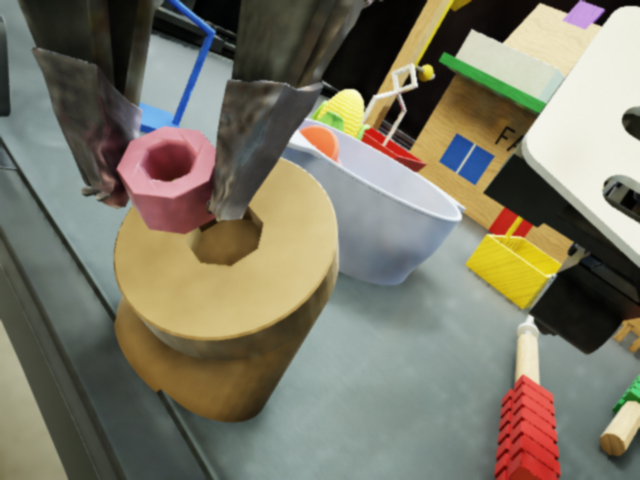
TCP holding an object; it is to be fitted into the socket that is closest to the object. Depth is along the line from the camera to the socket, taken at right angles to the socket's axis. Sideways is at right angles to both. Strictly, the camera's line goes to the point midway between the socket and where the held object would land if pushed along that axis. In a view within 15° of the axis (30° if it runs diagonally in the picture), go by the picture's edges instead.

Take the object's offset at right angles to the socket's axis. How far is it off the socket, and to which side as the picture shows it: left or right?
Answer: 6.6 mm to the left
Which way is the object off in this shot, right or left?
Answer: It's off to the left.
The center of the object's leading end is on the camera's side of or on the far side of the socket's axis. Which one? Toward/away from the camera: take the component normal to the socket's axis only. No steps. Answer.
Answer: camera's side
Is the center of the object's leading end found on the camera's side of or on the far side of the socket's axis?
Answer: camera's side
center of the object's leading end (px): [180, 198]
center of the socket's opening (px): [225, 232]
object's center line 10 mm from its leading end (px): [171, 169]
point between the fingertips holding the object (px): [164, 212]
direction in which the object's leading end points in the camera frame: [-0.03, 0.55, 0.83]
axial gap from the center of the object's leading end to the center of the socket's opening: 24.5 mm
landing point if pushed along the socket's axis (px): [207, 252]
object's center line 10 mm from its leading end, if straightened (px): [167, 169]
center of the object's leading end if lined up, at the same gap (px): [202, 176]
